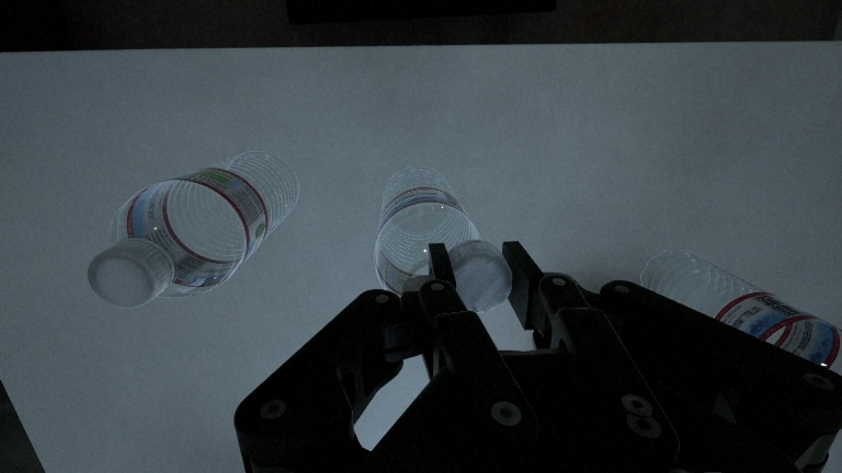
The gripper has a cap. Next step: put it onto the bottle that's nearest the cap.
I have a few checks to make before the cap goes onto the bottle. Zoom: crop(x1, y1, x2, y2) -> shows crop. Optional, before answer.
crop(350, 110, 570, 330)
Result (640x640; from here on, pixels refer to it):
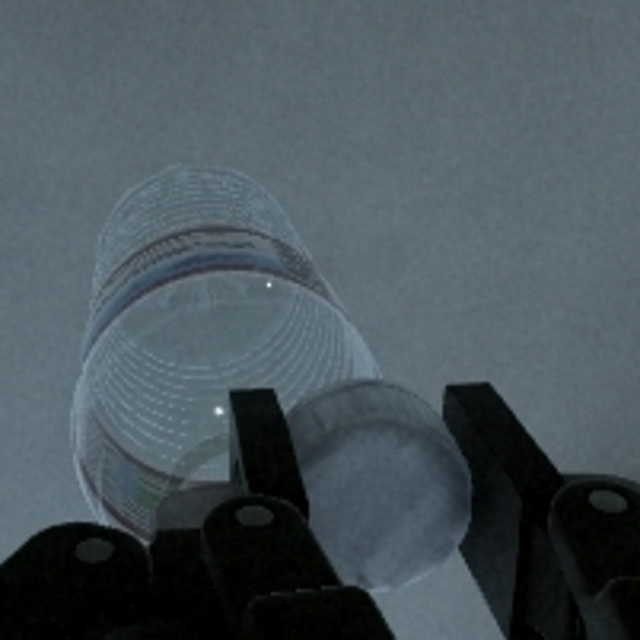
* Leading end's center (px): x=359, y=464
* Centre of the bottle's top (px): x=246, y=513
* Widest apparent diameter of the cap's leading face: 187 px
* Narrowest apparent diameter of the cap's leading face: 166 px
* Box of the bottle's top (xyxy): [160, 433, 333, 588]
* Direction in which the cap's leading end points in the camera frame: [-0.05, -0.35, 0.93]
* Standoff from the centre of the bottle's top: 18 mm
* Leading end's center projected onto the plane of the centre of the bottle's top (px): x=339, y=418
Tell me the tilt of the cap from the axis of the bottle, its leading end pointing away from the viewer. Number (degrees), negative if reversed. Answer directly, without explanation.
-1
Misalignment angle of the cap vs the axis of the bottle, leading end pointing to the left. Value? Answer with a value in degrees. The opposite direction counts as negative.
0
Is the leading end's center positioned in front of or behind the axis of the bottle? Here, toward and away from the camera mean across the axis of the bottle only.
In front
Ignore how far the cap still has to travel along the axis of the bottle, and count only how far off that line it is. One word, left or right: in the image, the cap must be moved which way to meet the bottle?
left
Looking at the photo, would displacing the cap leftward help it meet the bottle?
Yes
